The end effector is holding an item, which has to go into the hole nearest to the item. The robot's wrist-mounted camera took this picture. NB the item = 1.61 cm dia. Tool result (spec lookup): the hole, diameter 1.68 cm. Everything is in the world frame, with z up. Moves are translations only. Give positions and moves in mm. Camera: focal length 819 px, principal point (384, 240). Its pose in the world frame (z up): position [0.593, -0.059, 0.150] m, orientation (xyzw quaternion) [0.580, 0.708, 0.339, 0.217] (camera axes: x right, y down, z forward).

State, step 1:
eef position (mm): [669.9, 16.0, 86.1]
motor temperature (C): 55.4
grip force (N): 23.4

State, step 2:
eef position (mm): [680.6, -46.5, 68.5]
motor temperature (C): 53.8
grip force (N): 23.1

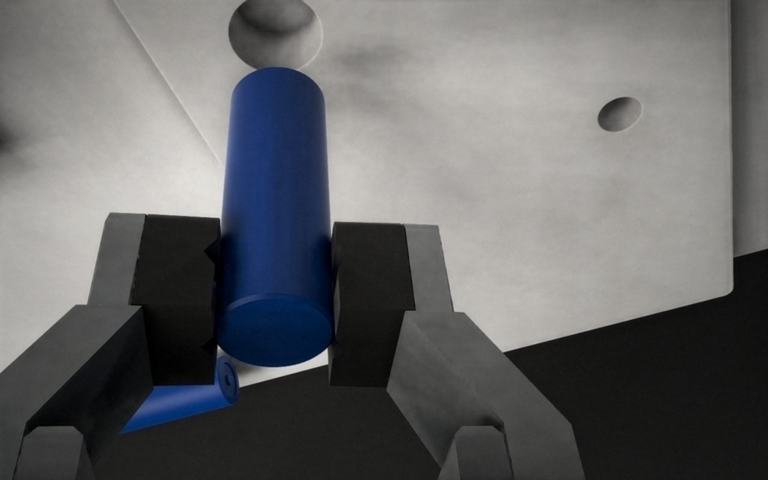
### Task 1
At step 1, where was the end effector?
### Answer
[669.9, 16.0, 86.1]
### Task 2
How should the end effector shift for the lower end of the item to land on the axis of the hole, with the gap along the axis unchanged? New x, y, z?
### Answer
[677.4, -47.4, 68.5]
